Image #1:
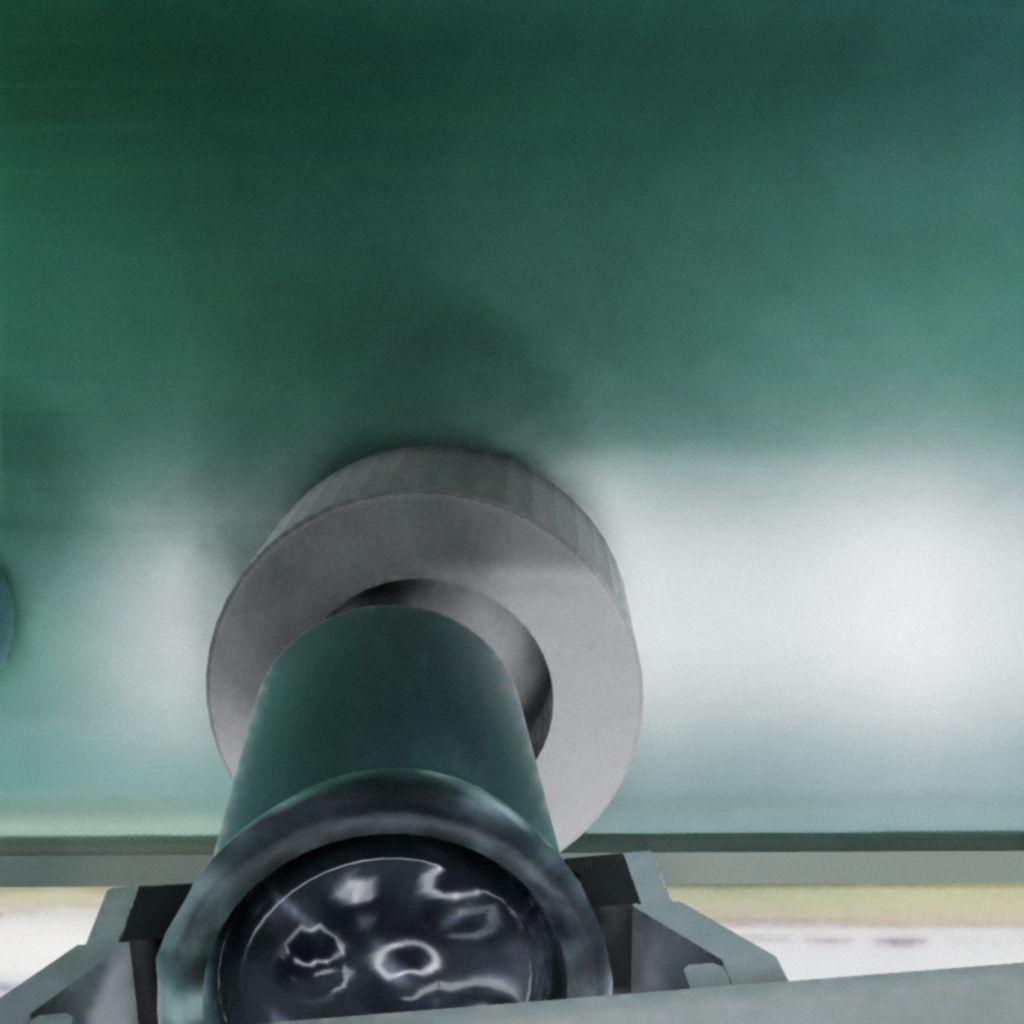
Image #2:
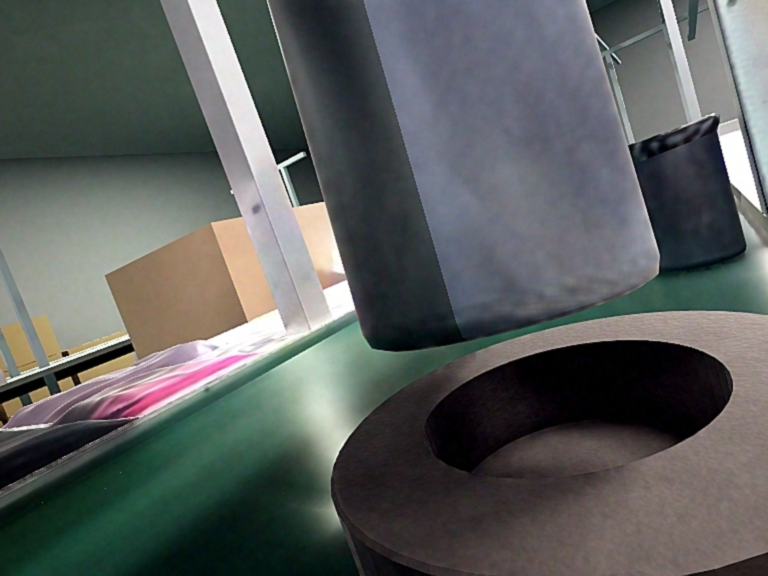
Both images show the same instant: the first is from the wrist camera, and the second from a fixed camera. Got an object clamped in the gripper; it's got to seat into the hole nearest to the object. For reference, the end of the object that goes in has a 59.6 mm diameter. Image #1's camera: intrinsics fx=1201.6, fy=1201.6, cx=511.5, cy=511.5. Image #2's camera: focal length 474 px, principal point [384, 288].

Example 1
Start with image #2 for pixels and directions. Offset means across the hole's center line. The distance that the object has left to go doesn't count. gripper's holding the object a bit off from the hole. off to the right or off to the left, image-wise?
to the left

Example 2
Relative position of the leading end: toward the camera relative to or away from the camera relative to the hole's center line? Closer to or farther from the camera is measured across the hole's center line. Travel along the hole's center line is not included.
toward

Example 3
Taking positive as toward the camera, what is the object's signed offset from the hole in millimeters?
+4 mm

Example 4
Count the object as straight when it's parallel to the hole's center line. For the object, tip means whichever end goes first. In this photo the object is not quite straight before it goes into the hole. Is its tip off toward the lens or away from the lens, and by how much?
Toward the lens, 7°

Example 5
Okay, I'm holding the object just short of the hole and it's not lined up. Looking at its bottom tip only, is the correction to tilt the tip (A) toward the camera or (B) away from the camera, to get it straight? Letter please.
B

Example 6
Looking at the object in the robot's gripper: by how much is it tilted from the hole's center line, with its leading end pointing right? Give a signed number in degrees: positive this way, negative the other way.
-1

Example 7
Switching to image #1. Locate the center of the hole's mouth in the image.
[423, 701]

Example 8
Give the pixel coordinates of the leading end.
[388, 725]

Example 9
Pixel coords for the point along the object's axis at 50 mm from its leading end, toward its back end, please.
[388, 839]

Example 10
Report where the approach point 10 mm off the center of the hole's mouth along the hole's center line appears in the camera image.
[420, 719]

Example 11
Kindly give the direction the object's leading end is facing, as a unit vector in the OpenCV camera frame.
[-0.10, -0.25, 0.96]

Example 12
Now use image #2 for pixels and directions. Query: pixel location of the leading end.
[505, 313]

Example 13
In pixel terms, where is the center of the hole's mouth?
[559, 394]

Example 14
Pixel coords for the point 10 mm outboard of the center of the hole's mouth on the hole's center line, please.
[546, 352]

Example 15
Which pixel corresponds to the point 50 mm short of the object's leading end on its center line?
[439, 84]

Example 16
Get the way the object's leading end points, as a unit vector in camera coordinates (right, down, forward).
[0.28, 0.96, -0.01]

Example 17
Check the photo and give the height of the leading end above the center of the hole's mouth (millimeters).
22 mm

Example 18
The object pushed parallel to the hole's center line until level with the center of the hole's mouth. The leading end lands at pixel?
[535, 408]

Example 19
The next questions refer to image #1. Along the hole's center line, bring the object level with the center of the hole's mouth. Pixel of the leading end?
[399, 686]
